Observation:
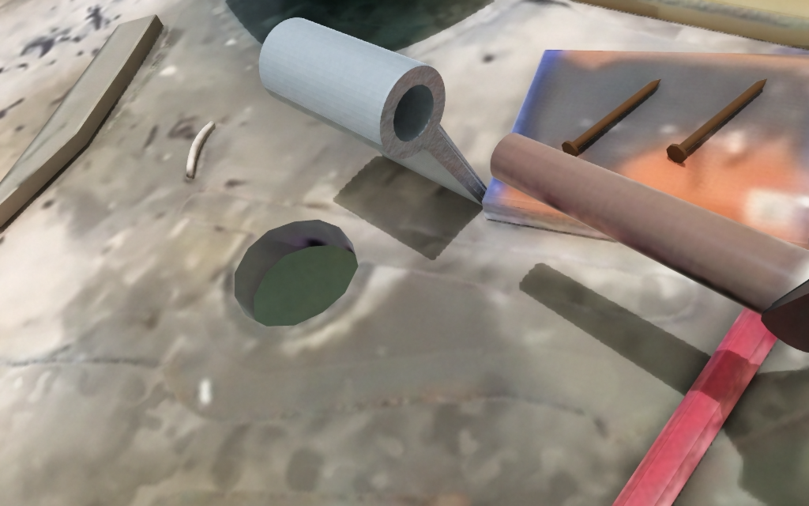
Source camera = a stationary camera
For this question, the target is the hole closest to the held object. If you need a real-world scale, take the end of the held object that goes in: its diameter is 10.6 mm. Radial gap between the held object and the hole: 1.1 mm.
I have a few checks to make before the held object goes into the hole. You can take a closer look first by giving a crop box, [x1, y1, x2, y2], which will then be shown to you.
[360, 0, 680, 320]
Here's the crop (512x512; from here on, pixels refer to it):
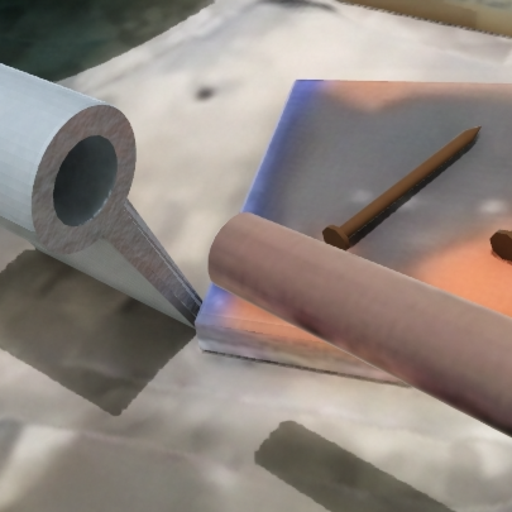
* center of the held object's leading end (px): (228, 247)
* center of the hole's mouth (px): (86, 181)
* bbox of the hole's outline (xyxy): [53, 135, 117, 226]
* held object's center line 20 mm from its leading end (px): (364, 309)
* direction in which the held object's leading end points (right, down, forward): [-0.67, -0.45, 0.59]
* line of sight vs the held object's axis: 57°
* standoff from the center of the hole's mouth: 24.6 mm
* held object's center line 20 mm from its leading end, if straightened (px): (370, 309)
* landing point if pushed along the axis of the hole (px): (84, 184)
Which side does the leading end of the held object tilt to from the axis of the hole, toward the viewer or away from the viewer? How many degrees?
away, 4°
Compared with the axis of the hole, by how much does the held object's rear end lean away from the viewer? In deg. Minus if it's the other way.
-4
